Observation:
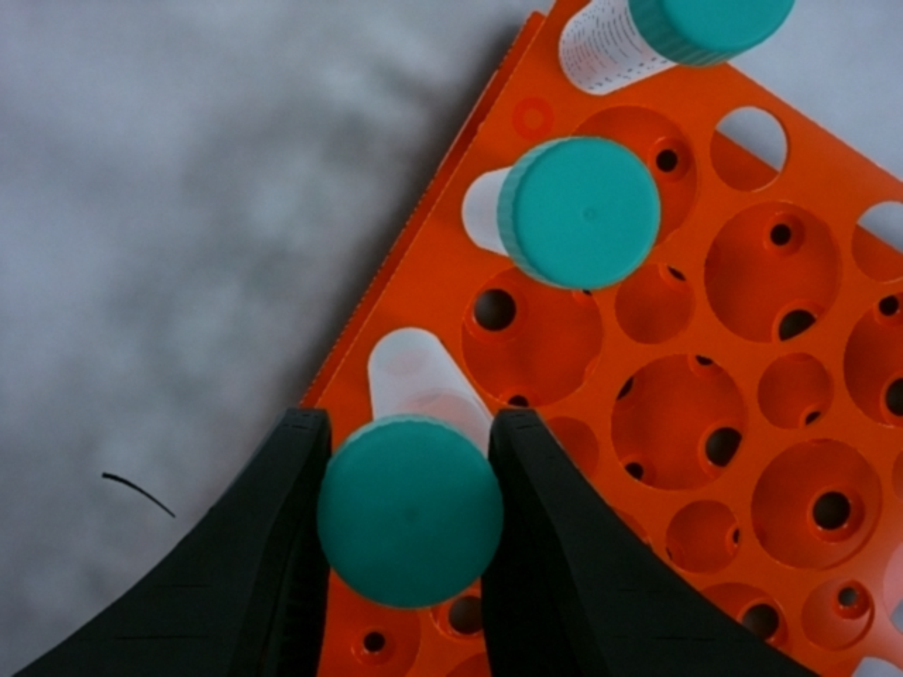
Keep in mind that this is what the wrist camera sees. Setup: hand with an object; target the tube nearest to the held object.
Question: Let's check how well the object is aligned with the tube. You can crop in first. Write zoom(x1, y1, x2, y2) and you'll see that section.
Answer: zoom(160, 250, 550, 640)
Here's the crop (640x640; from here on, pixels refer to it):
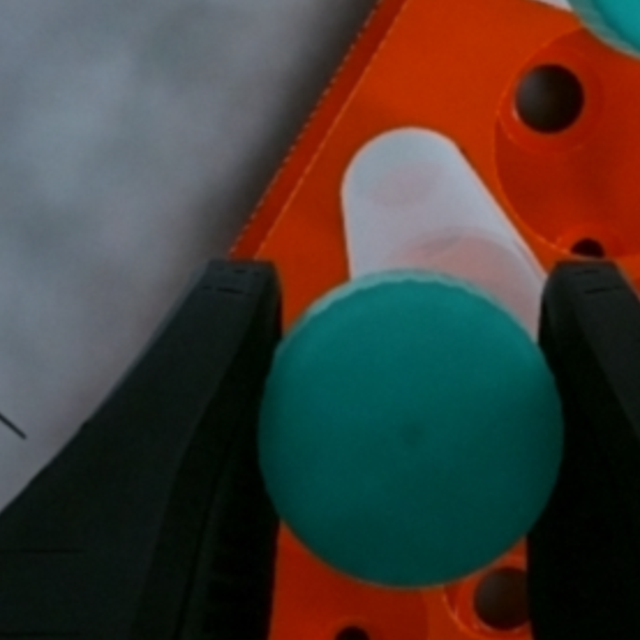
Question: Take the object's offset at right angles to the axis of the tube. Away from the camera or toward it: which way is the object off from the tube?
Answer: away
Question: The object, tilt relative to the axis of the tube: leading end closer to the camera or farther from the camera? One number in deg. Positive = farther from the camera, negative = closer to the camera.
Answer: +11
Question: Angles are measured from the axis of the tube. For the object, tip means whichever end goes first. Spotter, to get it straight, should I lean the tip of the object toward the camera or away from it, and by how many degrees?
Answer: Toward the camera, 11°
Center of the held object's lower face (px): [407, 416]
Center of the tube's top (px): [459, 325]
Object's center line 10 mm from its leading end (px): [411, 434]
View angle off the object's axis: 7°
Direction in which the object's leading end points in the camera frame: [-0.08, 0.05, 1.00]
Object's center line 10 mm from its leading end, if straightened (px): [417, 463]
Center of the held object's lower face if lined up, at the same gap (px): [481, 383]
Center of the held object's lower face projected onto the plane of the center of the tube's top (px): [394, 354]
